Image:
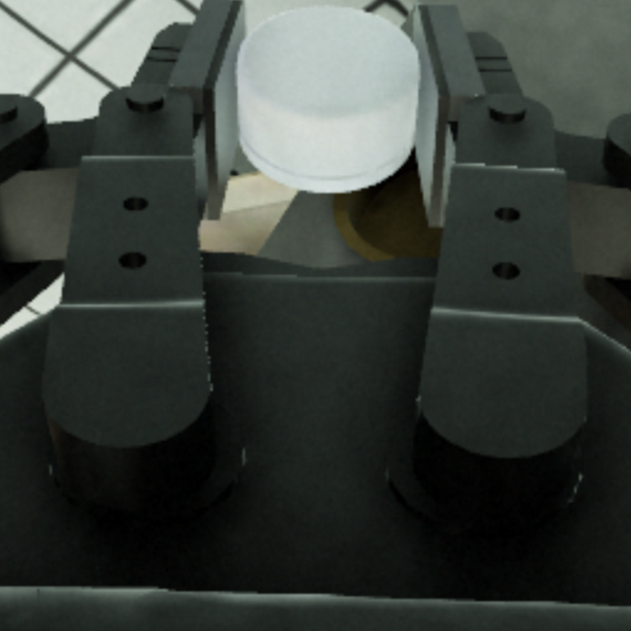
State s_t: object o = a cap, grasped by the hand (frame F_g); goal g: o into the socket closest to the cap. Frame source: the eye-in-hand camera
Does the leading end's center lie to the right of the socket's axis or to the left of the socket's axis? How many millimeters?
left, 15 mm
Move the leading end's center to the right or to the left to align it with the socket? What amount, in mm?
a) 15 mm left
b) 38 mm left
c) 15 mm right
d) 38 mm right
c
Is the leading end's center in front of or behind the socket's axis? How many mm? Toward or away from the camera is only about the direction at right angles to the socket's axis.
behind, 7 mm
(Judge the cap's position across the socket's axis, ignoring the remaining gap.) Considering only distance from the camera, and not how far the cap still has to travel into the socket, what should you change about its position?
Move it closer to the camera
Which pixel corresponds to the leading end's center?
(326, 129)
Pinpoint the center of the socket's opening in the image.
(436, 188)
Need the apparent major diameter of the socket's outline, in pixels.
184 px
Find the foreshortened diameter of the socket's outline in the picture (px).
130 px
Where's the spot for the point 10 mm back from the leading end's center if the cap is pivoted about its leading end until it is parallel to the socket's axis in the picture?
(312, 87)
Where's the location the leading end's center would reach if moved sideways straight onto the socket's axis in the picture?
(421, 129)
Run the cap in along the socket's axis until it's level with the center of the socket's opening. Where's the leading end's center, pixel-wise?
(346, 187)
